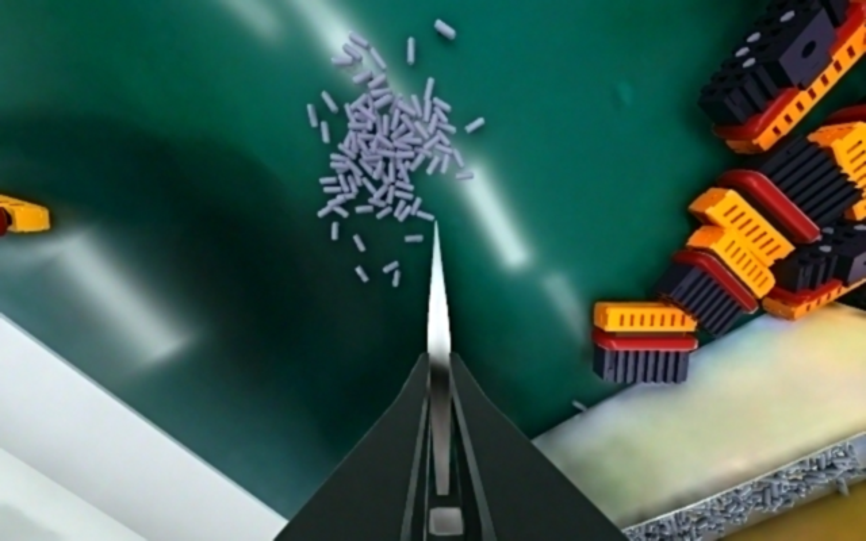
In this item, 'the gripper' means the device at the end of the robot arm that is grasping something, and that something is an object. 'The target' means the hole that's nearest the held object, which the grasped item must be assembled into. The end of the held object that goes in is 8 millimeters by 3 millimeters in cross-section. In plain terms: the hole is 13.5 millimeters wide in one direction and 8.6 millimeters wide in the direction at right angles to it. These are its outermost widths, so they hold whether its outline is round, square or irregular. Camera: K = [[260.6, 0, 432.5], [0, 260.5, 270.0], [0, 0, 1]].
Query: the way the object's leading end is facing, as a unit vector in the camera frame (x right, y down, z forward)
[0.03, 0.98, 0.18]
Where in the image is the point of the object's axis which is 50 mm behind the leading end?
(440, 394)
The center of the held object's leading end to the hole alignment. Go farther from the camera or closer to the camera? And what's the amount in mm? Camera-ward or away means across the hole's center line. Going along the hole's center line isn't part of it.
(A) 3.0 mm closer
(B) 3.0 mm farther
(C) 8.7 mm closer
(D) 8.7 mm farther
C
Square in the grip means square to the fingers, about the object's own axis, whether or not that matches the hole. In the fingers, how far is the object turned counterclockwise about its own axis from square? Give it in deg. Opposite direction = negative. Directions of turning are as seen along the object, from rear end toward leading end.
-1
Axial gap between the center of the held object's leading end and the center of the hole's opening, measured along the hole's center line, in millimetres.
3.3 mm
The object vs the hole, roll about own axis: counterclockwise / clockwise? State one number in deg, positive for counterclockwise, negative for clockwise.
2
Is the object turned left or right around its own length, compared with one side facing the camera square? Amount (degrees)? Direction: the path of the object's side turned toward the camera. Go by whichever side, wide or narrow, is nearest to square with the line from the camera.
0 degrees
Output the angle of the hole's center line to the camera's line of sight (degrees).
31 degrees
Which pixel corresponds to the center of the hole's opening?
(447, 520)
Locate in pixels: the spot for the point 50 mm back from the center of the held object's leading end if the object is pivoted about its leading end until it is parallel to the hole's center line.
(432, 402)
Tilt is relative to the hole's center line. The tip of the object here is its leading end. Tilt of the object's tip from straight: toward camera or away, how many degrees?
Toward, 5°
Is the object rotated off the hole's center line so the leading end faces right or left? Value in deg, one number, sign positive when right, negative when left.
-4
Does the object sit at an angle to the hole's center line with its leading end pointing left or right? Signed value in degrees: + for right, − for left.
-4
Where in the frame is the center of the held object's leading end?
(442, 493)
